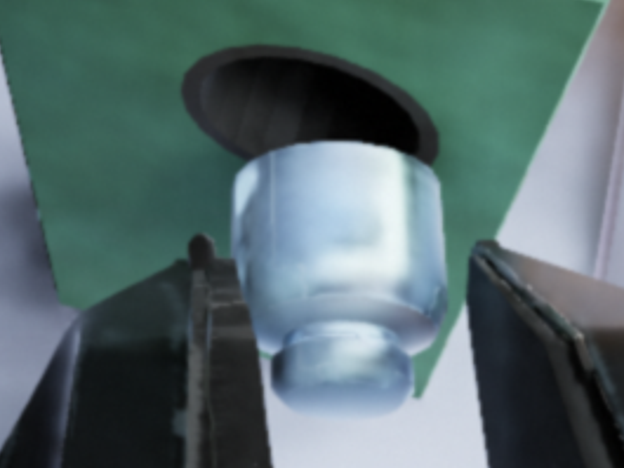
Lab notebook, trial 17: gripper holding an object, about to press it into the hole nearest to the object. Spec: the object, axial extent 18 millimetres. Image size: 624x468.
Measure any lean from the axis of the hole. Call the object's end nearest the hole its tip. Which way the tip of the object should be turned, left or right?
It should be turned to the right.

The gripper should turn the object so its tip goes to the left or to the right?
So the tip goes to the right.

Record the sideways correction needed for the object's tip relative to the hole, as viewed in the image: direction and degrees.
Right, 14°

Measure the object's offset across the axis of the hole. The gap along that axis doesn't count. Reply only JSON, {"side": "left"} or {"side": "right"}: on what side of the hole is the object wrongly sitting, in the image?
{"side": "right"}

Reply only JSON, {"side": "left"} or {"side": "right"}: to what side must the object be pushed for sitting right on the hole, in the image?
{"side": "left"}

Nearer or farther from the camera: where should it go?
nearer

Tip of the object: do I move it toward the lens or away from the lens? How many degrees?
Toward the lens, 2°

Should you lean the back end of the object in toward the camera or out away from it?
away

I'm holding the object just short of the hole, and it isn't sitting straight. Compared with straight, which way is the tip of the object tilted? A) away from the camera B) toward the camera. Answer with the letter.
A
